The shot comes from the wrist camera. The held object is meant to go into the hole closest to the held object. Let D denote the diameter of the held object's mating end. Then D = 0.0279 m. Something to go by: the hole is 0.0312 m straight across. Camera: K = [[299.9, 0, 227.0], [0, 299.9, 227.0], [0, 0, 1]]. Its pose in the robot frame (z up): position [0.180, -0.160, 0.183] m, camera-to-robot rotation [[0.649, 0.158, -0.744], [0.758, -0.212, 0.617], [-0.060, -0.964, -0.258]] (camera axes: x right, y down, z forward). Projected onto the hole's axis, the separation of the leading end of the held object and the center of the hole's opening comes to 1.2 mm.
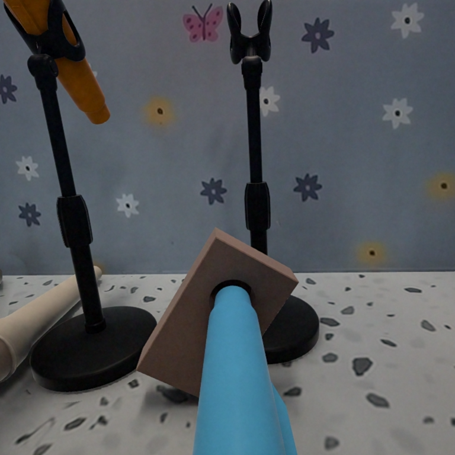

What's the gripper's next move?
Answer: Tilt the held object's back end 4° right and 5° towards the camera, pivoting on its leading end. Move the held object 2 mm away from the camera. Then slide it straight in.
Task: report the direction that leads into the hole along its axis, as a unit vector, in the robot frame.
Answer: [-0.80, 0.60, 0.00]
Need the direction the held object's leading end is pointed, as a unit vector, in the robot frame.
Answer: [-0.76, 0.65, 0.09]
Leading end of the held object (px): (232, 299)
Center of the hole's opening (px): (232, 301)
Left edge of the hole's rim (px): (209, 304)
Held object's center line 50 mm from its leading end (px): (234, 355)
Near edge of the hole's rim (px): (229, 279)
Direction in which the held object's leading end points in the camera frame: [-0.01, -0.34, 0.94]
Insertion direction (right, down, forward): [-0.06, -0.25, 0.97]
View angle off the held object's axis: 34°
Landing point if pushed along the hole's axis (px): (232, 298)
